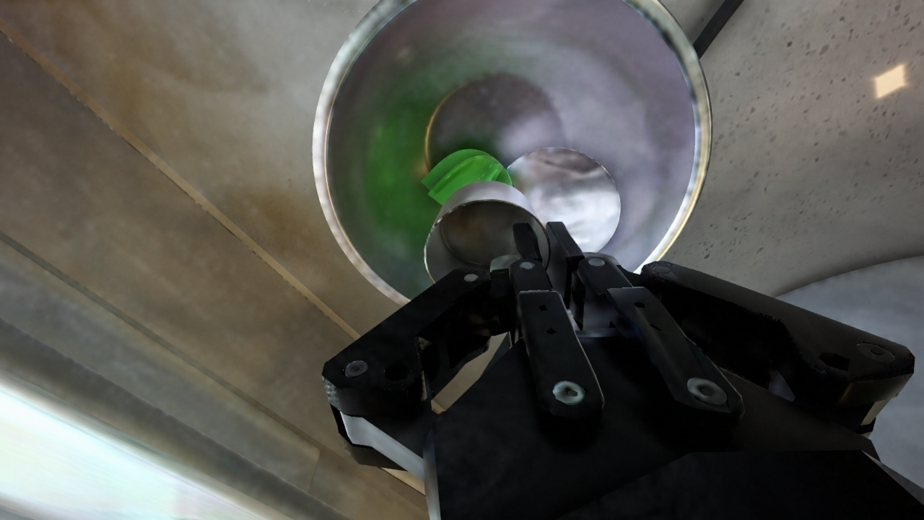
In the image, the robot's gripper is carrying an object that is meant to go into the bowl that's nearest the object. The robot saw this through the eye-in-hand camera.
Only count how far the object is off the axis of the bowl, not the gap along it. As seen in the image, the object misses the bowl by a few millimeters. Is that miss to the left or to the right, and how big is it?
To the left, 13 mm
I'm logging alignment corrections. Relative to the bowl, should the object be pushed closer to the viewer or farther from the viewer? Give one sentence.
It should be pushed closer to the viewer.
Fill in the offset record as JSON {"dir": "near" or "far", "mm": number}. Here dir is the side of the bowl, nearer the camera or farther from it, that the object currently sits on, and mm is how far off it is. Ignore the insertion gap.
{"dir": "far", "mm": 7}
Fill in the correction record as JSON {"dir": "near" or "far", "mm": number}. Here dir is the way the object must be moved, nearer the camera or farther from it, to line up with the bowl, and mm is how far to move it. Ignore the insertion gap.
{"dir": "near", "mm": 7}
